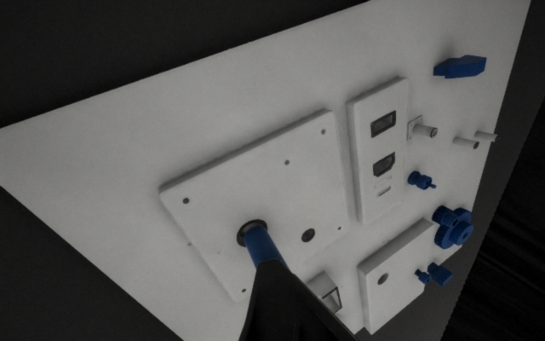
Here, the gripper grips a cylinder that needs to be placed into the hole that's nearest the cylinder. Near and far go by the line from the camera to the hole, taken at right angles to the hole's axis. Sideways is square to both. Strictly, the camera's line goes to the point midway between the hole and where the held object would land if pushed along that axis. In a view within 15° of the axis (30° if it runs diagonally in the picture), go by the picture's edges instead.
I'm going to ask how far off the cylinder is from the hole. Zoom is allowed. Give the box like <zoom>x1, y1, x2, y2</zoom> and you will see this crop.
<zoom>210, 190, 310, 290</zoom>
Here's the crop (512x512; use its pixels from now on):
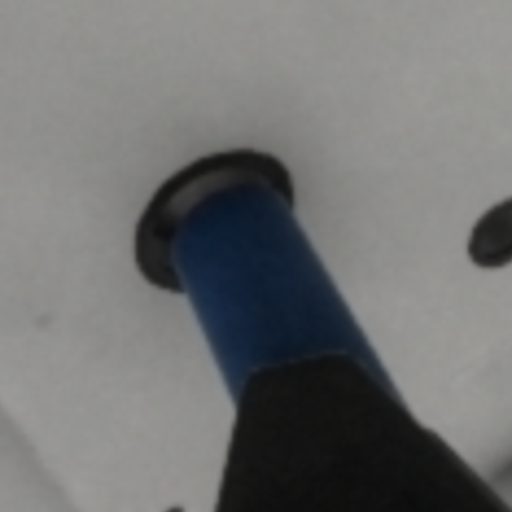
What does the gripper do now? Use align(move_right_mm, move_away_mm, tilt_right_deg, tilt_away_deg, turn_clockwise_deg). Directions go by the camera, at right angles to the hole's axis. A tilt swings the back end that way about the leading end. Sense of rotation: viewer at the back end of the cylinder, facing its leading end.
align(-1.0, -0.2, 3, 0, 0)
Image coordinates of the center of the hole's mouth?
[216, 224]
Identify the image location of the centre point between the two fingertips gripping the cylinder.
[341, 397]
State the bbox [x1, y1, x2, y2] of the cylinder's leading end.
[170, 181, 289, 284]
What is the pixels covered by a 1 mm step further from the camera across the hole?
5.7
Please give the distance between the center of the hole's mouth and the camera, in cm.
15.3 cm
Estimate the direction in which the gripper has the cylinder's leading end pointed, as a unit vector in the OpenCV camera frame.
[-0.39, -0.40, 0.83]
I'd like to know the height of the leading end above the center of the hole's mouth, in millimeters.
3
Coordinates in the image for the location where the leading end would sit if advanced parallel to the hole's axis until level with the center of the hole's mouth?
[223, 221]
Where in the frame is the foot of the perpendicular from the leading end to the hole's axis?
[224, 237]
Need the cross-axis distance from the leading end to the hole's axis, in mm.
1
